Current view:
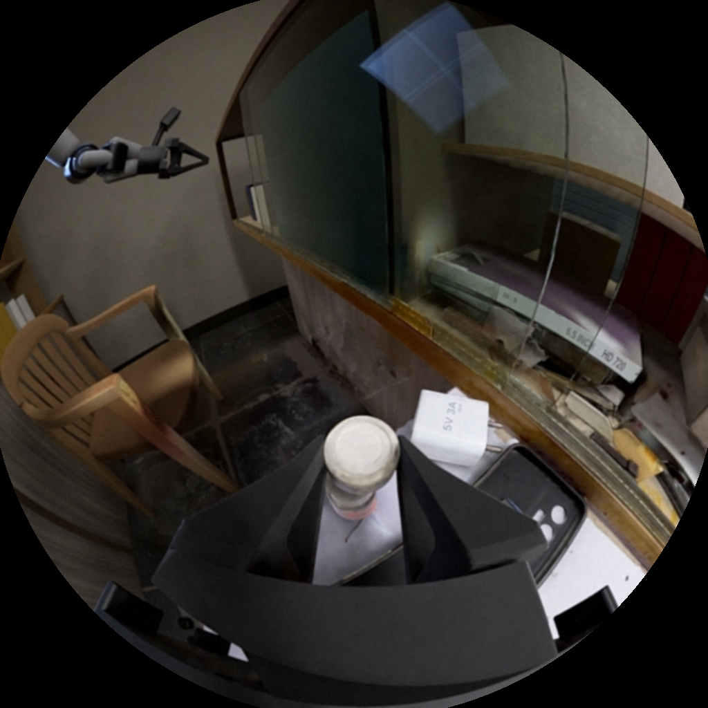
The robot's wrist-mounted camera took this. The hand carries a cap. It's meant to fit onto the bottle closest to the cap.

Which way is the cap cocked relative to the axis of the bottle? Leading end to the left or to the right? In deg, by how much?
left, 3°
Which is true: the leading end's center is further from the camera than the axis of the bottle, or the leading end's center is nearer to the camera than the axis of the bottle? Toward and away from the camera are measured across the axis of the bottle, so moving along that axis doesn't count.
further
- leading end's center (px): (361, 460)
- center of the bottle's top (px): (350, 478)
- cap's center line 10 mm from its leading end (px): (361, 451)
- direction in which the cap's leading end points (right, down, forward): [0.03, 0.73, 0.68]
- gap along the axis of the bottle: 16 mm
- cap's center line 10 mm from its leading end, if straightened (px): (360, 450)
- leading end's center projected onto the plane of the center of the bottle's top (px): (363, 473)
